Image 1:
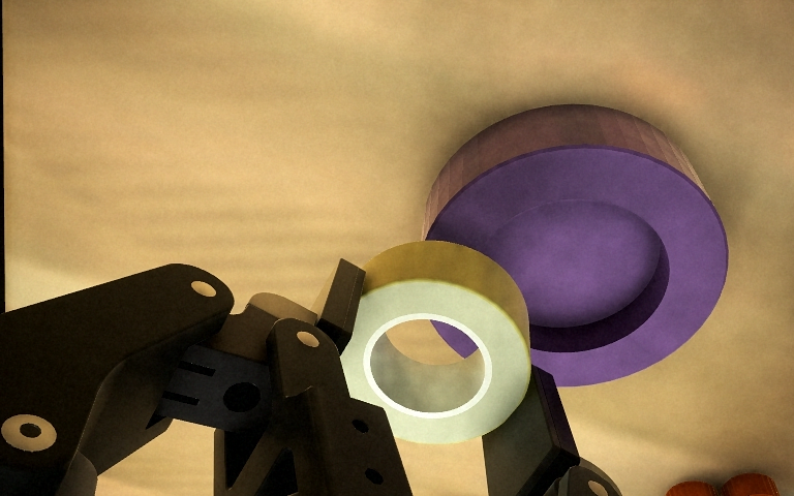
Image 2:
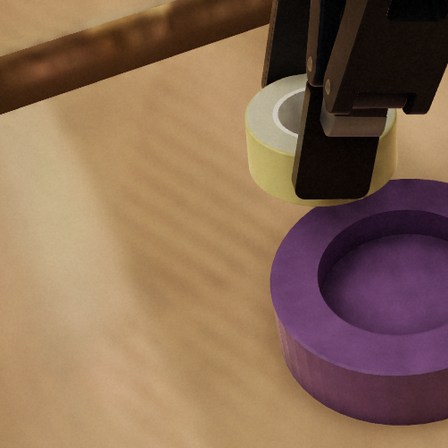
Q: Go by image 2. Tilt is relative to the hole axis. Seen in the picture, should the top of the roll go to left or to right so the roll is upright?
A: left
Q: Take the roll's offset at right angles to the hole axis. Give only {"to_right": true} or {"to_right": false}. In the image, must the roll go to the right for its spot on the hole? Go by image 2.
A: {"to_right": true}
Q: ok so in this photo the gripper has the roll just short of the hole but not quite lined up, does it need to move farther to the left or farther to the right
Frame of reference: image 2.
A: farther to the right
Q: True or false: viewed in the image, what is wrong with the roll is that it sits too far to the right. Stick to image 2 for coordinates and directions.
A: False
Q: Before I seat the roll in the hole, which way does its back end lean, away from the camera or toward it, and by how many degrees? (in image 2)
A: Away from the camera, by 7 degrees.
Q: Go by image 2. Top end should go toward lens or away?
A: toward
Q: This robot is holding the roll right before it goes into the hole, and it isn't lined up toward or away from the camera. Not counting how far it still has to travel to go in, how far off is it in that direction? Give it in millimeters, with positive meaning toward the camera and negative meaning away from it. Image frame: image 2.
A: -28.7 mm
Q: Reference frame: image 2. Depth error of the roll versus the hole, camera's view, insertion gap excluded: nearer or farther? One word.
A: farther
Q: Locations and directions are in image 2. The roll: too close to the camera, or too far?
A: Too far
